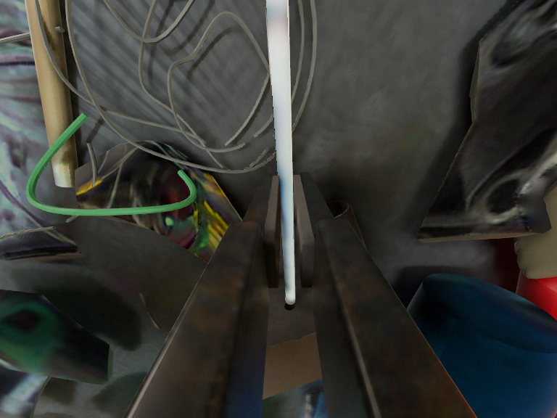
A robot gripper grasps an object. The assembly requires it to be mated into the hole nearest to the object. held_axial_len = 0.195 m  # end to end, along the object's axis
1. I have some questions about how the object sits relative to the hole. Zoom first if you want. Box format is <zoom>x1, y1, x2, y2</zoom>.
<zoom>240, 230, 340, 330</zoom>
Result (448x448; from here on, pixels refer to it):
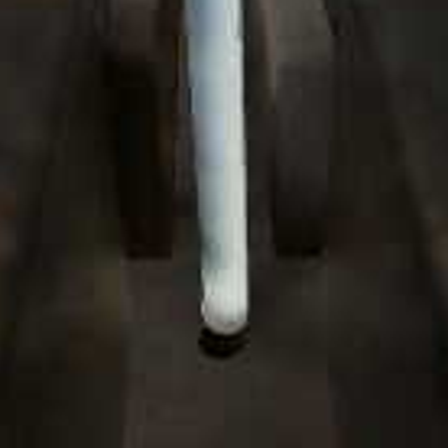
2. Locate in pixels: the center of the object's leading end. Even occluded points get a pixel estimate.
[225, 315]
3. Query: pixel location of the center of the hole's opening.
[222, 339]
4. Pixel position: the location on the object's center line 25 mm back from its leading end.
[221, 220]
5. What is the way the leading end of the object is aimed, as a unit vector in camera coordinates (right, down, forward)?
[0.06, 0.86, 0.50]
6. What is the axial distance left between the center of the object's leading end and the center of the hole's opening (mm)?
6.5
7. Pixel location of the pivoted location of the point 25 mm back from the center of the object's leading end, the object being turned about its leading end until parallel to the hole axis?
[208, 195]
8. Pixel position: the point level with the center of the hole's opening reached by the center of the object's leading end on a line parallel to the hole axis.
[230, 344]
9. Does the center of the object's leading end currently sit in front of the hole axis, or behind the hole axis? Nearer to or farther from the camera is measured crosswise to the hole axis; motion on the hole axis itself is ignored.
In front
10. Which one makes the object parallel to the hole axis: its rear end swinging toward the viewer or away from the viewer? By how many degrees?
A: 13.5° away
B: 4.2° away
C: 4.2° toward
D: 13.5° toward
A
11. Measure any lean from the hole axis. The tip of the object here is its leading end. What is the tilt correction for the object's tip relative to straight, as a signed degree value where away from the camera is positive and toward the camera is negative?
-13.5°
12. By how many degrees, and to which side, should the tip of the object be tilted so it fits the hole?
3.4° to the right
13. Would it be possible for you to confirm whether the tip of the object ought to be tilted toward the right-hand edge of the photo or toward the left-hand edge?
It ought to be tilted toward the right-hand edge.
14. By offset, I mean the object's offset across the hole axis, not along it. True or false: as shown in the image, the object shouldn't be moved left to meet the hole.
False
